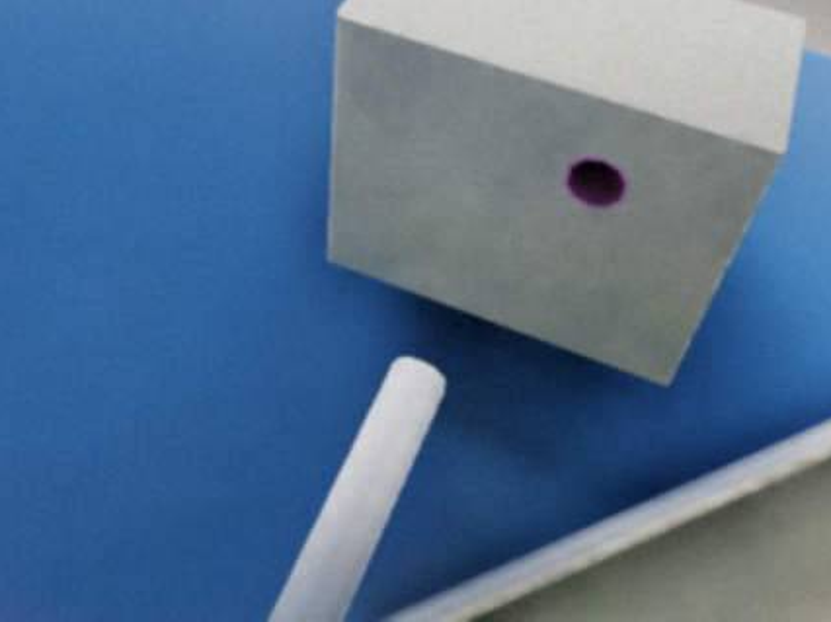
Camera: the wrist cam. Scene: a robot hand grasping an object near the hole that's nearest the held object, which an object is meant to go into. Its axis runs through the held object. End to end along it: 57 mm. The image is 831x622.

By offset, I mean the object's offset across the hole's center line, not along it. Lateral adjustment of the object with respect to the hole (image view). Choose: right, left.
Right

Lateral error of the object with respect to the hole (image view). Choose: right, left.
Left

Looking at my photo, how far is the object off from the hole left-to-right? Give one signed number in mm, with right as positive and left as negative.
-10.4 mm

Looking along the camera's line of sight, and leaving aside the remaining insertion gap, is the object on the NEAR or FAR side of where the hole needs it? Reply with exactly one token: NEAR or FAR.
NEAR

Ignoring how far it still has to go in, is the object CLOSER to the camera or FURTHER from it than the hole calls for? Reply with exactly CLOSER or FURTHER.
CLOSER

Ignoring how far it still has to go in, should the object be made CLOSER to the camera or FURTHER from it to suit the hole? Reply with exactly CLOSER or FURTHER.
FURTHER

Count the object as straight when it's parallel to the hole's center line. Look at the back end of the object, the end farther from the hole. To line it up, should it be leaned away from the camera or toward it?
Toward it
